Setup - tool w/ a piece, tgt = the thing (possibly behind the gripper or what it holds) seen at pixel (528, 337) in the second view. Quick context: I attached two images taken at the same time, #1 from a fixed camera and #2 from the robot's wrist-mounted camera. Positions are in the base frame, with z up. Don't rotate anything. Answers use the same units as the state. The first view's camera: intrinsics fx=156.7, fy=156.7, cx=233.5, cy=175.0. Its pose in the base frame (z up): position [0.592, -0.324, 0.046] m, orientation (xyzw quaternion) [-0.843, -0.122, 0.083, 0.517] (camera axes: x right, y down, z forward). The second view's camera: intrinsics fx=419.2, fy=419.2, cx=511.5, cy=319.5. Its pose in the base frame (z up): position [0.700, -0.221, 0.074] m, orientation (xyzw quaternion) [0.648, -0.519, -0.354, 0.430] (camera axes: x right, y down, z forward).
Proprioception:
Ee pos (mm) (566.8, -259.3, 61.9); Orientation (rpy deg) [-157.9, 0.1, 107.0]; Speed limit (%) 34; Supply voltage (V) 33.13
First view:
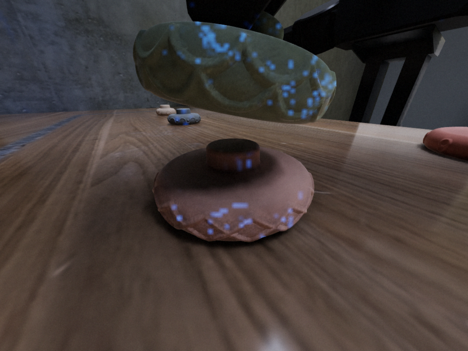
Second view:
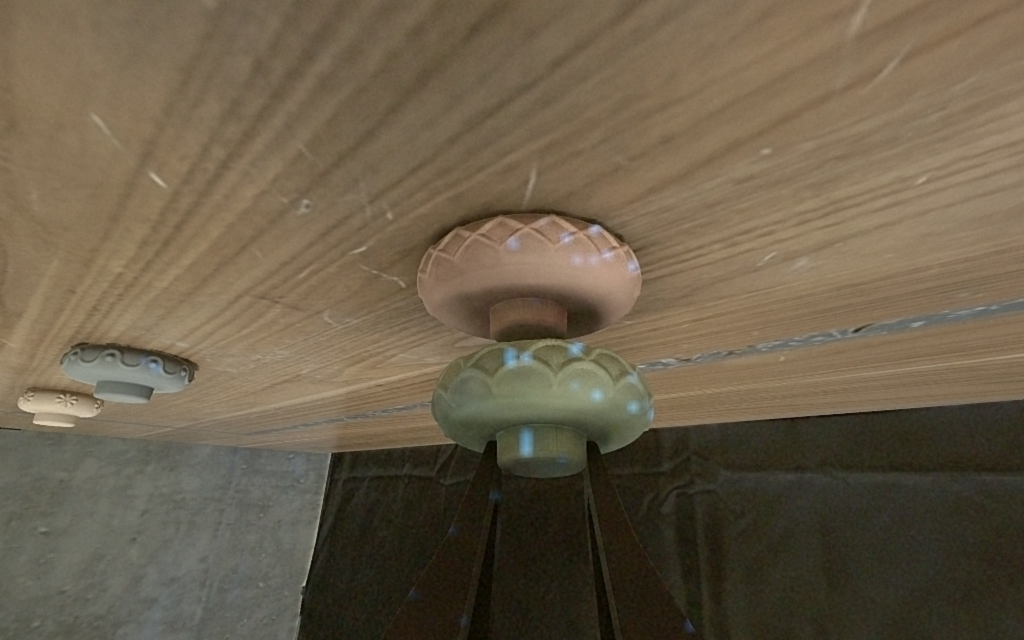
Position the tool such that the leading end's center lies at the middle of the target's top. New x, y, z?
(565.2, -255.6, 45.8)
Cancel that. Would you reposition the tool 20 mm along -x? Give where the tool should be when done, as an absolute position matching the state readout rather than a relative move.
(546.8, -259.3, 61.9)
